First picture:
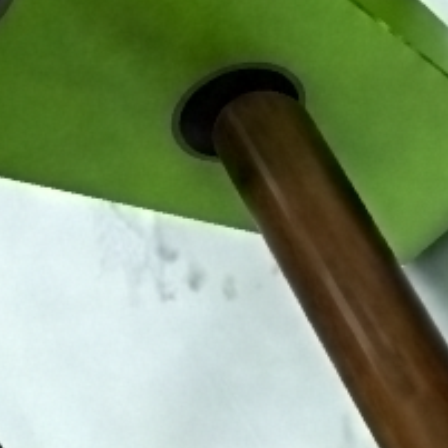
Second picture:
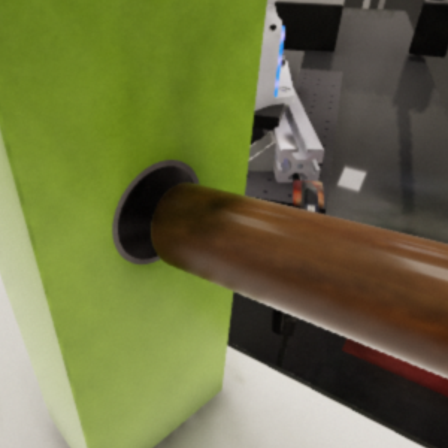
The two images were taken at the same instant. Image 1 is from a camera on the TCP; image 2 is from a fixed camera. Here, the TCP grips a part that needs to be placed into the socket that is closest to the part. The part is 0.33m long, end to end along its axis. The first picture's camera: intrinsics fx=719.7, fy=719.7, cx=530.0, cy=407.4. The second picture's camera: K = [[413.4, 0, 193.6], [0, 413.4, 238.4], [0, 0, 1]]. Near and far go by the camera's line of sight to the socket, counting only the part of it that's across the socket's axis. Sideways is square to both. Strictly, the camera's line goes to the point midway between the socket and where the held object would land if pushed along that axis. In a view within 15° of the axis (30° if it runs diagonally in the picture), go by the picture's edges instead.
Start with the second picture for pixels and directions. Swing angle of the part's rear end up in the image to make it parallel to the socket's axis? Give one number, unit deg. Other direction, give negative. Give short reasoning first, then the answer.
Leading end at [175, 222]
30 mm back along its center line: [312, 267]
If it were straight, that would be at [298, 307]
The difference has a component of 39.6 px up in the image
At about 6.49 px/mm, that's 39.6 / 6.49 = 6.1 mm
Its rear end leans asin(6.1 / 30) = 12° that way, so its leading end points down in the image
Answer: -12
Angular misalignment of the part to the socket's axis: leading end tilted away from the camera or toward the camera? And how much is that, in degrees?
Away, 6°
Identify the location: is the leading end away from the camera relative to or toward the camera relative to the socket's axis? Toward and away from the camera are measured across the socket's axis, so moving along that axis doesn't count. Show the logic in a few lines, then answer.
The second picture: leading end at [175, 222], socket at [159, 214]
The first picture: leading end at [259, 126], socket at [241, 115]
Let g be the gap along the axis, d the offset away from the second picture's camera, and s the offset downward in the second picture
s ≈ -0.5 mm
In the second picture it looks 3.4 mm out along the axis: 0.75 g + 0.66 d = 3.4
In the first picture it looks 1.5 mm across the axis (right is positive): 0.93 d - 0.36 s = 1.5
Solving: g = 3.3 mm, d = 1.4 mm
Answer: Away
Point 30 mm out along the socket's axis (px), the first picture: [330, 263]
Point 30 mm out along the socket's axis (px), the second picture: [277, 296]
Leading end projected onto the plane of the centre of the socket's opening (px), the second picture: [165, 215]
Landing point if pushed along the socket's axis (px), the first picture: [250, 111]
